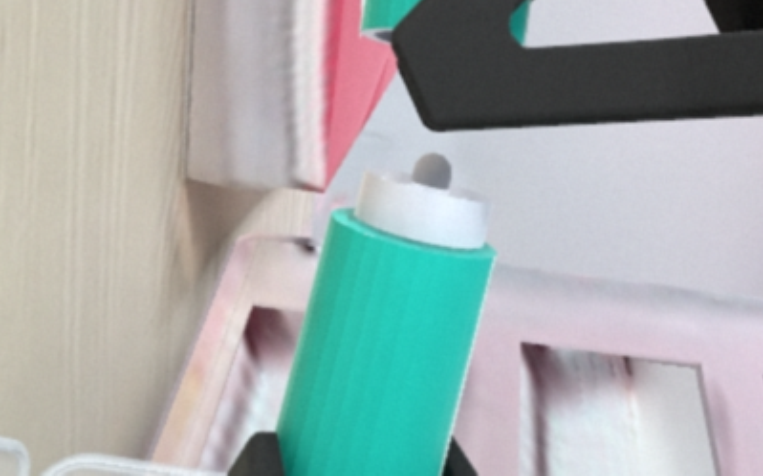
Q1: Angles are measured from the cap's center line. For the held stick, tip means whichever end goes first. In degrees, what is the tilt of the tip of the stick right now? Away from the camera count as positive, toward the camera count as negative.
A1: -1.6°
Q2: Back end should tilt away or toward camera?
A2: toward
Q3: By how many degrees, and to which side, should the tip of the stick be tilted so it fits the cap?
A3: 6.2° to the left
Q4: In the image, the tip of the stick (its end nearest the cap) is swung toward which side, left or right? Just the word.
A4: right
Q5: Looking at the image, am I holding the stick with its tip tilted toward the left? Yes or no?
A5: No
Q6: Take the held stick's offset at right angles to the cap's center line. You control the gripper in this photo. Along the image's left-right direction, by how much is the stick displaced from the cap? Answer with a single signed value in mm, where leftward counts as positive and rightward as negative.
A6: -1.5 mm
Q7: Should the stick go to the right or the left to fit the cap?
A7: It should go to the left.
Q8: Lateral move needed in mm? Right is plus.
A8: -1.5 mm
